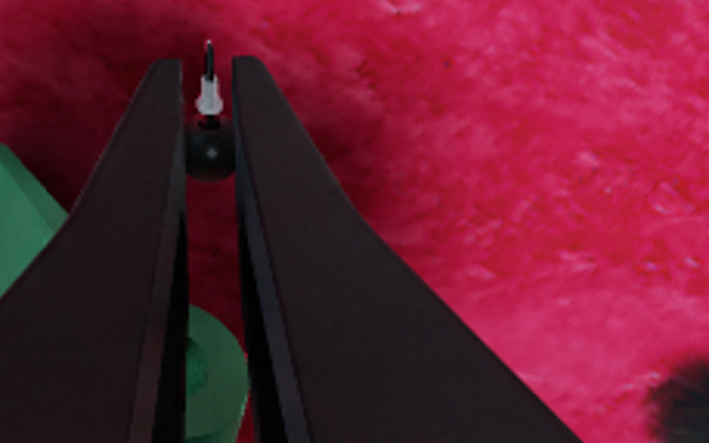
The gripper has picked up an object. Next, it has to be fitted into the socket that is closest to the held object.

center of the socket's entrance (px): (170, 362)
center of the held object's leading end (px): (209, 174)
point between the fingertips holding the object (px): (207, 98)
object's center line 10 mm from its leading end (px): (209, 101)
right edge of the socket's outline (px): (208, 374)
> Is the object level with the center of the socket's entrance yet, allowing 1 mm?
no
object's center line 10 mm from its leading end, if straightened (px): (226, 100)
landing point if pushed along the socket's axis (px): (166, 360)
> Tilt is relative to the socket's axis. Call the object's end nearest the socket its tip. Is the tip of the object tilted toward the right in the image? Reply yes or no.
yes
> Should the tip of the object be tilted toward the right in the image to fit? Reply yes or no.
no
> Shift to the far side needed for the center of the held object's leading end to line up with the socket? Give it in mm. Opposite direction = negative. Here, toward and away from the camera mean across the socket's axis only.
-0.2
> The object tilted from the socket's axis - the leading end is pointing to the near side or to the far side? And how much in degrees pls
5° to the far side
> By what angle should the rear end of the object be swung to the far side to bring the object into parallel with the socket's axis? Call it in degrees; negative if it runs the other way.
5
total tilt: 11°
